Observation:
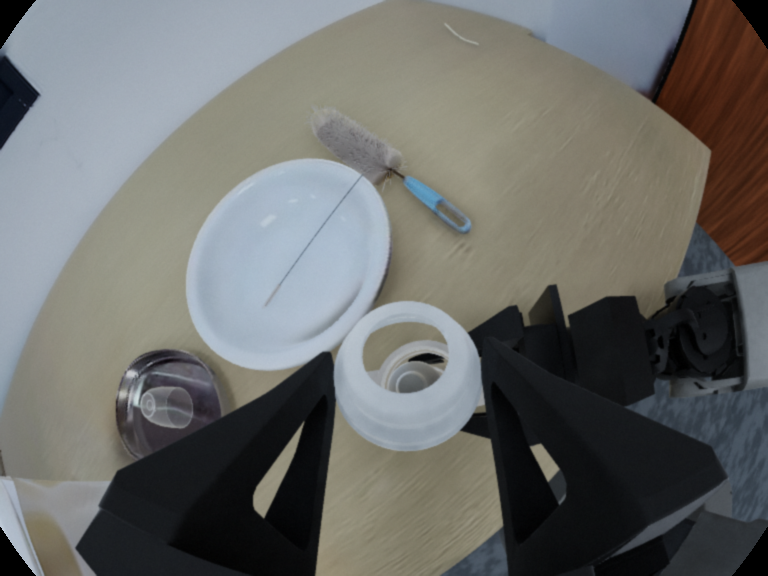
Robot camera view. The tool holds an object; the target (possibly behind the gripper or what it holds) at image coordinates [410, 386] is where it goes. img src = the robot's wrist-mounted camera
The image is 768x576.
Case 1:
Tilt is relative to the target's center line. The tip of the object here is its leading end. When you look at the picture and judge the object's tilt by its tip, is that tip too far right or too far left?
The tip is too far left.
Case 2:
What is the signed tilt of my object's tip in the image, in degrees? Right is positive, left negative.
-4°
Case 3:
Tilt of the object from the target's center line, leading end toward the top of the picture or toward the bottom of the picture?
Down
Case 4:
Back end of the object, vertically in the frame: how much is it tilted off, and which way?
16°, up
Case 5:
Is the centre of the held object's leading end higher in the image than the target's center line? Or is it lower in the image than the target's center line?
Higher
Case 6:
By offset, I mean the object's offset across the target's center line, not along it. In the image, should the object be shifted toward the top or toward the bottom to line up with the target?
Toward the bottom
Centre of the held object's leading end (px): (407, 378)
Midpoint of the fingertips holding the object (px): (407, 360)
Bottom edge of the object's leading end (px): (407, 451)
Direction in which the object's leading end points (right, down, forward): [0.10, 0.59, 0.80]
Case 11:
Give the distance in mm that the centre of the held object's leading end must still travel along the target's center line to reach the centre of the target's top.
Unclear when looking along the axis: about 0 to 12 mm. A look from the side would help.
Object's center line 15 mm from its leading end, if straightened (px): (403, 375)
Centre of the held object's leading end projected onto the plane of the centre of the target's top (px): (409, 379)
